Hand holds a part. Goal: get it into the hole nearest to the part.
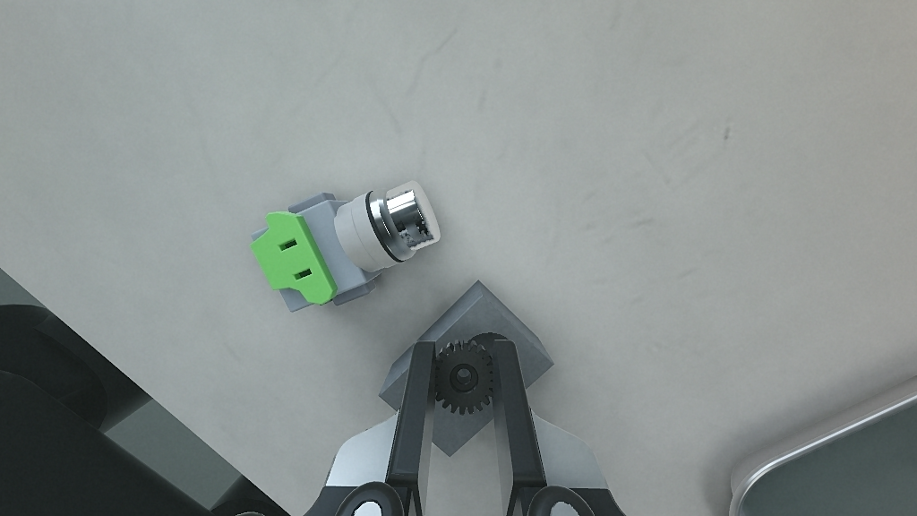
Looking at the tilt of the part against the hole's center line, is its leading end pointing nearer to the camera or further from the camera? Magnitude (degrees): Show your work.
Leading end at (463, 370)
10 mm back along its center line: (463, 377)
If it were straight, that would be at (464, 387)
The difference has a component of 9.1 px nearer to the camera
At about 2.85 px/mm, that's 9.1 / 2.85 = 3.2 mm
Its tail end leans asin(3.2 / 10) = 19° that way, so its leading end points further from the camera
So: further, 19°
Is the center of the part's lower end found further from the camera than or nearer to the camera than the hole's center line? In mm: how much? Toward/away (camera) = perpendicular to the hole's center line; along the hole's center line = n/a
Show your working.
Leading end at (463, 370), hole at (489, 360)
Gap along the axis ≈ 11.9 mm
Pushed straight in, it lands at (463, 353)
Its miss has a component of 8.9 px nearer to the camera
Scale that way ≈ 2.33 px/mm
Offset = 8.9 / 2.33 = 3.8 mm
So: nearer, 3.8 mm
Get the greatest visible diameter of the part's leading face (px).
64 px
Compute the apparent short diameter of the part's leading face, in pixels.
61 px
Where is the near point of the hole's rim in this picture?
(486, 332)
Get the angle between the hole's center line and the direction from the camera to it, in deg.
30°
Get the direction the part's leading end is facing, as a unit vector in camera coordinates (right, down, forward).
[0.01, 0.17, 0.99]
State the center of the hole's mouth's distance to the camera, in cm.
12.0 cm
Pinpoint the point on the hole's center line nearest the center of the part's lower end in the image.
(492, 377)
